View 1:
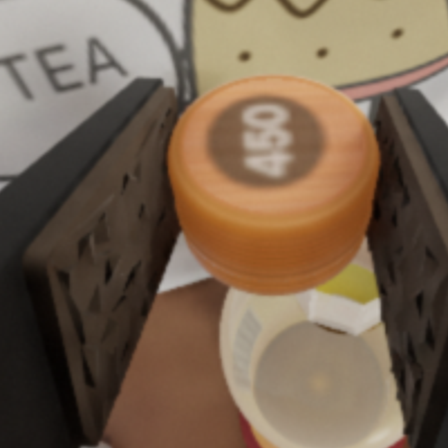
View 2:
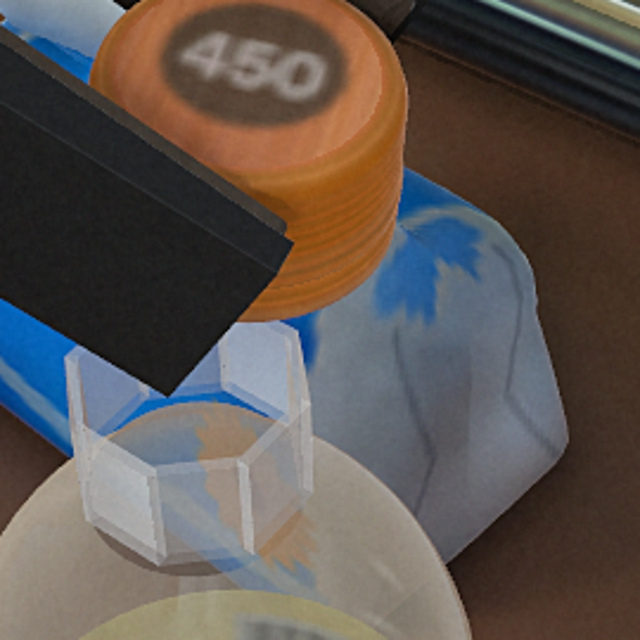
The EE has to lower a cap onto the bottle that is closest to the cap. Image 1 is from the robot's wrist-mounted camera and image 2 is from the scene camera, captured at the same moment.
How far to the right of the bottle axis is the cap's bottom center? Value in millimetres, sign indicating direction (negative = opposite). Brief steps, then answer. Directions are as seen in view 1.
Bottom at (275, 212), bottle at (354, 245)
Gap along the axis ≈ 11.3 mm
Pushed straight on, it lands at (277, 240)
Its miss has a component of 77.2 px left
Scale that way ≈ 5.18 px/mm
Offset = 77.2 / 5.18 = 14.9 mm
=> -14.9
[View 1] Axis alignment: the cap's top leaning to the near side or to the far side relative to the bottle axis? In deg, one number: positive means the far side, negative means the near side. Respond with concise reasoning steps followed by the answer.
If it were straight, the cap would be seen about 29° from end-on
It's seen about 34° from end-on
Its top leans 34 - 29 = 5° to the far side, so its bottom points to the near side
=> 5
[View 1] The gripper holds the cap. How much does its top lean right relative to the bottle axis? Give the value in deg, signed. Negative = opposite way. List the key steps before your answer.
Bottom at (275, 212)
10 mm back along its center line: (275, 176)
If it were straight, that would be at (273, 181)
The difference has a component of 0.5 px right
At about 6.35 px/mm, that's 0.5 / 6.35 = 0.1 mm
Its top leans asin(0.1 / 10) = 1° that way, so its bottom points left
=> 1
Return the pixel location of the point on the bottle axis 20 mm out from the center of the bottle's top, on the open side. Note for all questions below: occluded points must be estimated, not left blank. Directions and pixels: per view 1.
(367, 191)
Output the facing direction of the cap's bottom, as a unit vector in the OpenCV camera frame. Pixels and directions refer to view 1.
[-0.04, 0.59, 0.80]
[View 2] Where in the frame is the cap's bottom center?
(242, 207)
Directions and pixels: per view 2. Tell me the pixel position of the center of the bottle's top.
(186, 380)
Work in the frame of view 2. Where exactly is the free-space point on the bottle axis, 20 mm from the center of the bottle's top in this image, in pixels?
(172, 241)
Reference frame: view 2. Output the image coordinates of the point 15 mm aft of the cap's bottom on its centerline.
(248, 100)
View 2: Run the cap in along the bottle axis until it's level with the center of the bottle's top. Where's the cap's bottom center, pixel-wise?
(247, 284)
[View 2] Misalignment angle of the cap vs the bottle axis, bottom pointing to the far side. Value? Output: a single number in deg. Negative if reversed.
3
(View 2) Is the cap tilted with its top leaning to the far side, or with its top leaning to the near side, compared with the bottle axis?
Near side
